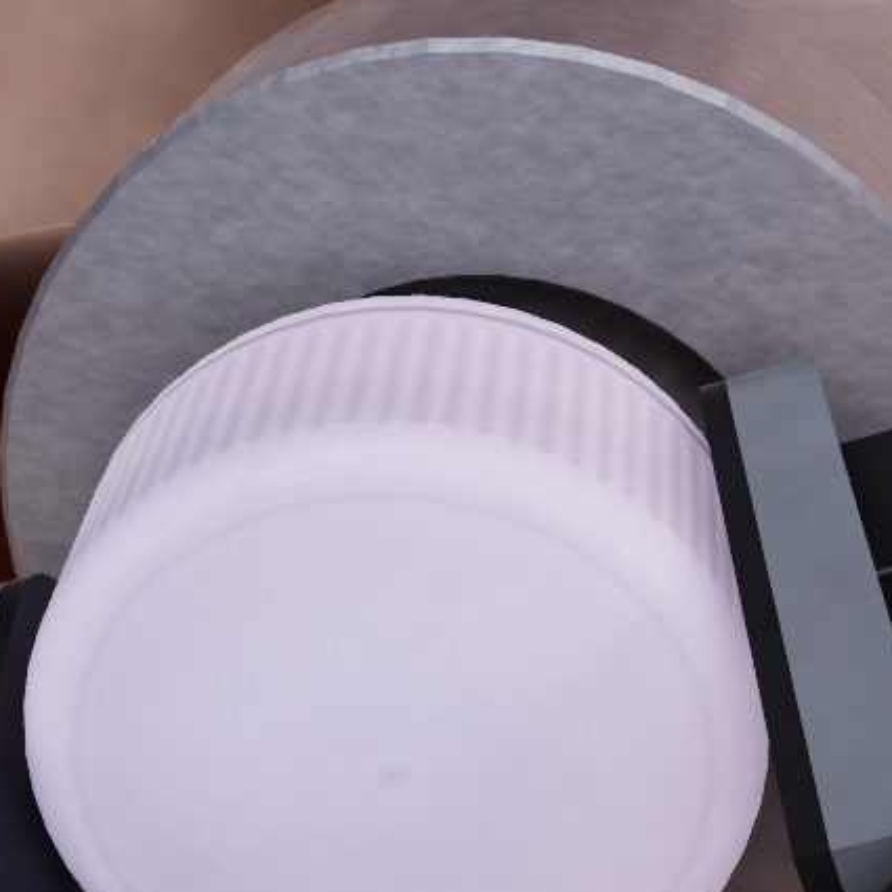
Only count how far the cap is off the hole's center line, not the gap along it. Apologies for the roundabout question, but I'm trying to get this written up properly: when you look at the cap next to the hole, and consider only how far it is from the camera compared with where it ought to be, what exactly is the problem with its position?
It's too close to the camera
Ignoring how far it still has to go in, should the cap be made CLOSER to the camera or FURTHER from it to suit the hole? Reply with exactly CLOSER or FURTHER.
FURTHER
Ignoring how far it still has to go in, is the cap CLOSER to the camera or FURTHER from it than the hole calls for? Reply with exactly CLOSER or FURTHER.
CLOSER
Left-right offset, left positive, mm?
3.9 mm
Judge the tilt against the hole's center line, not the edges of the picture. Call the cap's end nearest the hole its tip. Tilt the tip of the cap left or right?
Right
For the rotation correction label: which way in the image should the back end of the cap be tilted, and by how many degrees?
Left, 7°
